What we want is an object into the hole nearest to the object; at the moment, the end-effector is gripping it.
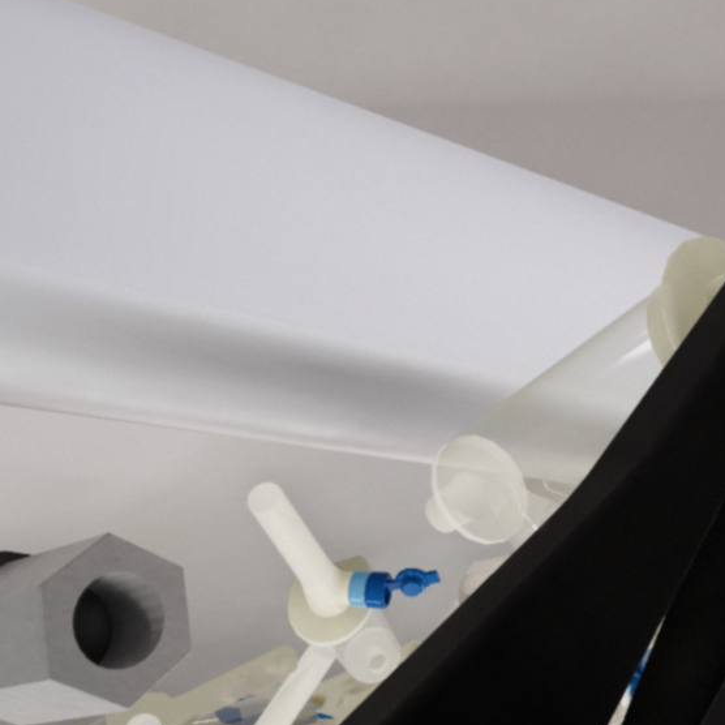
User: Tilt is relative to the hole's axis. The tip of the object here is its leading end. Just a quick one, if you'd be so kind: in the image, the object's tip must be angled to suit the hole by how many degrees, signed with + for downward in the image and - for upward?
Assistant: -13°

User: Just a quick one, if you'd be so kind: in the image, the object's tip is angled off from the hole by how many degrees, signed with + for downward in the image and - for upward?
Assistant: +13°

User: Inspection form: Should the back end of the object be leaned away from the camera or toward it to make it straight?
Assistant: The back end should be leaned 3° away from the camera.

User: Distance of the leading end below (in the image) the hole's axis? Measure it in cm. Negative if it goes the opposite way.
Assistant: -0.40

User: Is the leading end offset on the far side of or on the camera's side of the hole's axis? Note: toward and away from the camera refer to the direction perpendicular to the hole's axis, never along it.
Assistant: Camera's side

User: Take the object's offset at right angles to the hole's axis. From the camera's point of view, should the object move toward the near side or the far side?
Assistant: Toward the far side.
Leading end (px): (442, 513)
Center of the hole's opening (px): (119, 620)
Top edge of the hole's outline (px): (111, 572)
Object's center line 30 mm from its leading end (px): (611, 405)
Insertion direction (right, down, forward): [-0.79, 0.26, 0.56]
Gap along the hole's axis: 7.95 cm
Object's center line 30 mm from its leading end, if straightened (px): (638, 465)
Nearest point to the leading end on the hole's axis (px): (474, 541)
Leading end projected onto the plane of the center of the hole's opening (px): (89, 600)
